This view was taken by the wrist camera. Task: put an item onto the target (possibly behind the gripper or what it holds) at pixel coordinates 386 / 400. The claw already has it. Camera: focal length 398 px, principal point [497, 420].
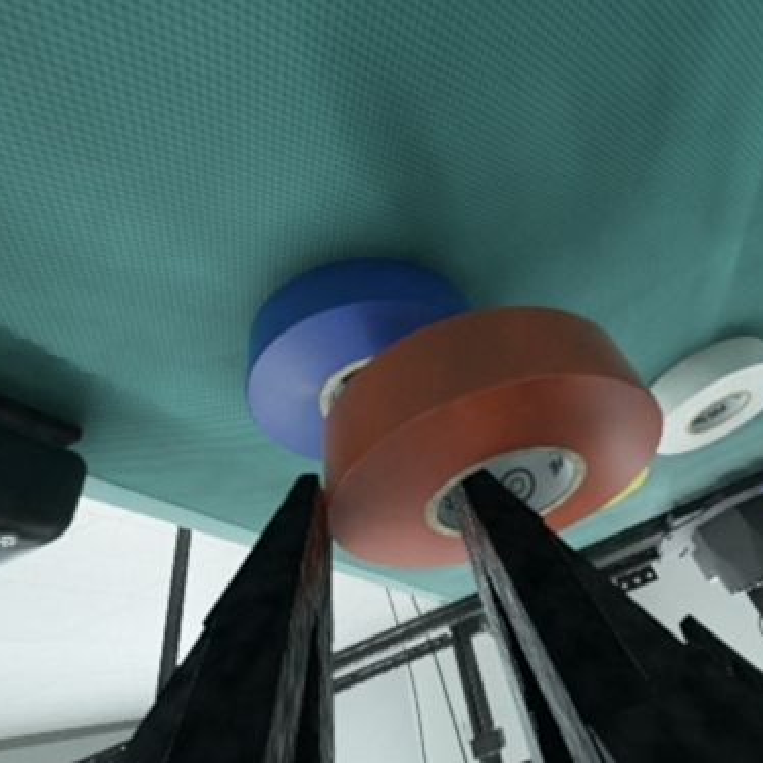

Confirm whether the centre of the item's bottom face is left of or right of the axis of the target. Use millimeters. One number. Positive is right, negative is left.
23.6
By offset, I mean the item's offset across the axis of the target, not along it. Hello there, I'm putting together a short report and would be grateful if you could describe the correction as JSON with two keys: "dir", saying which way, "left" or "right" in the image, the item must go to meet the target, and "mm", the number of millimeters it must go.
{"dir": "left", "mm": 23.6}
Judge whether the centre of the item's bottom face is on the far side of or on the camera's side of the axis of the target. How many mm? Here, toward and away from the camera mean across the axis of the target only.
12.2 mm to the camera's side
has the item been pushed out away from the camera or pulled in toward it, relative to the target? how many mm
pulled in toward the camera, 12.2 mm
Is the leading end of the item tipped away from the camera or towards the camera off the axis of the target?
away
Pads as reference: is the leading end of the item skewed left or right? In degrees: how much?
0 degrees
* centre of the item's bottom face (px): [485, 431]
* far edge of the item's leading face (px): [492, 497]
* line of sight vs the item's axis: 55 degrees
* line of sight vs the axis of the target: 50 degrees
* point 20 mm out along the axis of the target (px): [397, 454]
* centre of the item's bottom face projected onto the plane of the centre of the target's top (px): [455, 353]
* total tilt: 3 degrees
